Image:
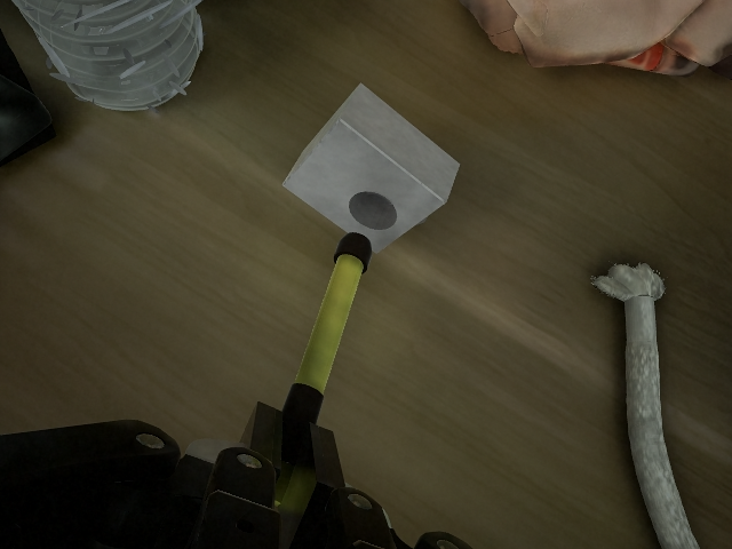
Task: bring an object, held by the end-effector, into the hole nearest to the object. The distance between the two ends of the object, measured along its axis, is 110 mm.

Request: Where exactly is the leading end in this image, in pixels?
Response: x=357, y=242

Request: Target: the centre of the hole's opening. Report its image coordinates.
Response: x=372, y=211

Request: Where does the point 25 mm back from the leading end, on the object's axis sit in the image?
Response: x=330, y=302

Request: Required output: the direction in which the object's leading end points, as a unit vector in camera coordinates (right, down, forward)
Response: [0.32, -0.77, 0.55]

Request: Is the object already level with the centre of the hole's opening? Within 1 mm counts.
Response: no

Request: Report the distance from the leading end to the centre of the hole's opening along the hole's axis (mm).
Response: 18.4

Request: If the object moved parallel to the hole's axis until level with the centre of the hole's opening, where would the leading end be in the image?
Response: x=374, y=205

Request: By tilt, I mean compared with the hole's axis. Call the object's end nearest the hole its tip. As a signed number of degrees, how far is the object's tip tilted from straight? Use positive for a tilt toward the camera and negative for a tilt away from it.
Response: +3.1°

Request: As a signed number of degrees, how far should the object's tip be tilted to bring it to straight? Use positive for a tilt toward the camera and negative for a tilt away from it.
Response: -3.1°

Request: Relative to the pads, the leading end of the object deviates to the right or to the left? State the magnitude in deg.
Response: 4.4 degrees right

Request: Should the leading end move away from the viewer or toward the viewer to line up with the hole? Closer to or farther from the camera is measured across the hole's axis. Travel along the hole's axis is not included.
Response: away
